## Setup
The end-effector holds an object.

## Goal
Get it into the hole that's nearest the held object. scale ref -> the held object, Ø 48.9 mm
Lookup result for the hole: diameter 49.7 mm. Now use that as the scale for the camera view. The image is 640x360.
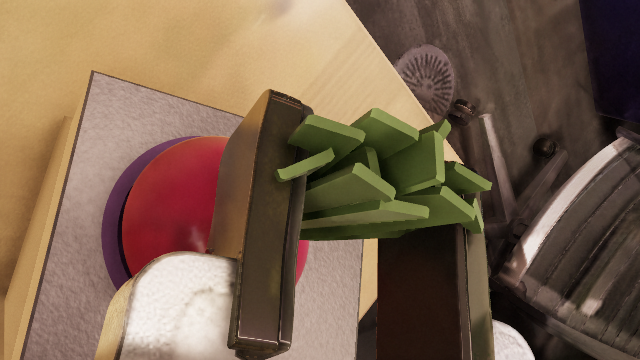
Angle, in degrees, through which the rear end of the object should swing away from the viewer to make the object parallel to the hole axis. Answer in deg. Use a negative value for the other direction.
0

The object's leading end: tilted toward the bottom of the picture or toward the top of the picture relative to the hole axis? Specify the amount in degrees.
0°

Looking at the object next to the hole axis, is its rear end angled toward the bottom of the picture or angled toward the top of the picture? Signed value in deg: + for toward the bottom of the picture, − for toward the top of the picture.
0
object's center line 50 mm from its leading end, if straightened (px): (325, 190)
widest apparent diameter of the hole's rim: 176 px
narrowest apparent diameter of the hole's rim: 169 px
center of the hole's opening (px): (209, 233)

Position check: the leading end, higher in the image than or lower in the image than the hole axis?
lower
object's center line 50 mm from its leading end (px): (324, 193)
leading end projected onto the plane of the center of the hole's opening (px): (200, 239)

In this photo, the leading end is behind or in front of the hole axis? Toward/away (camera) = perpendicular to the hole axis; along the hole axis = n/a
in front

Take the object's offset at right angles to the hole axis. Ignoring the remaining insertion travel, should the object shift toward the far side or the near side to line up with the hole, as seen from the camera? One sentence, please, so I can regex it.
It should shift toward the far side.
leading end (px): (222, 230)
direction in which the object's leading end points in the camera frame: [-0.50, 0.21, 0.84]
